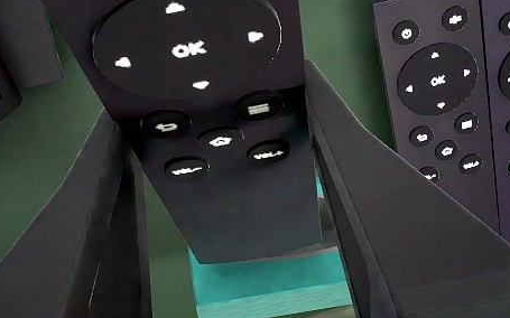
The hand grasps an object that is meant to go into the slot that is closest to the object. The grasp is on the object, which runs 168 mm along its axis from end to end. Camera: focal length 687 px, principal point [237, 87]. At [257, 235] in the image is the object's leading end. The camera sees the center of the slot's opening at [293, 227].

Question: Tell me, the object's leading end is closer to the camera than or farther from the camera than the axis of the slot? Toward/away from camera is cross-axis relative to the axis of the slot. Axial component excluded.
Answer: closer
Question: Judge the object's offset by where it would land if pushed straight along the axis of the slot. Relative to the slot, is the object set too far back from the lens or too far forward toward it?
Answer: Too far forward toward the lens, 9.4 mm.
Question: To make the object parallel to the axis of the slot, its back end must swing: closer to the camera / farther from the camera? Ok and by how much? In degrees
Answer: closer, 1.3°
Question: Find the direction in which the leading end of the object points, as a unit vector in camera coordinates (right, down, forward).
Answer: [0.14, 0.52, 0.84]
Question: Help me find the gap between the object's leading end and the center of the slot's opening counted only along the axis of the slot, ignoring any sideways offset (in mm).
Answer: 12.4 mm
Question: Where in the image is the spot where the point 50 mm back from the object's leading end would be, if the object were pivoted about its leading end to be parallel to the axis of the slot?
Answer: [262, 183]
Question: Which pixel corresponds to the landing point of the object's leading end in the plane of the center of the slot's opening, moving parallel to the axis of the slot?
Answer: [256, 245]
